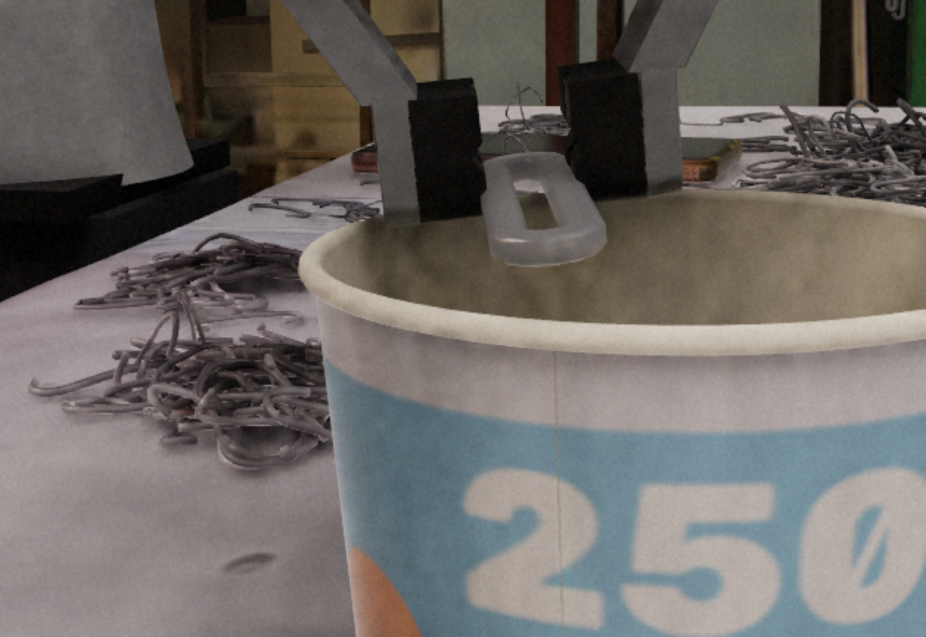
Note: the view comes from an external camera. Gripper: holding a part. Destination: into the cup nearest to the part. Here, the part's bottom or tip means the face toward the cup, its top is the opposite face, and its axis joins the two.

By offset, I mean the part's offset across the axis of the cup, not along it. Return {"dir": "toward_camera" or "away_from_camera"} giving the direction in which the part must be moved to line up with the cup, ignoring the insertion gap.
{"dir": "toward_camera"}
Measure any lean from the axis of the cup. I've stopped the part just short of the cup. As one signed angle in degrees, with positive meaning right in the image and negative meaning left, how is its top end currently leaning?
-5.0°
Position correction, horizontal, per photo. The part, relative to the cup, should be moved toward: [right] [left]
Right
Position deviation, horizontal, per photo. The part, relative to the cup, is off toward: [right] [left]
Left
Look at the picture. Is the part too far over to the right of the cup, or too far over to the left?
left
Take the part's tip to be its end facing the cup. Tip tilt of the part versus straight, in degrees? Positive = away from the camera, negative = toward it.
+2.4°
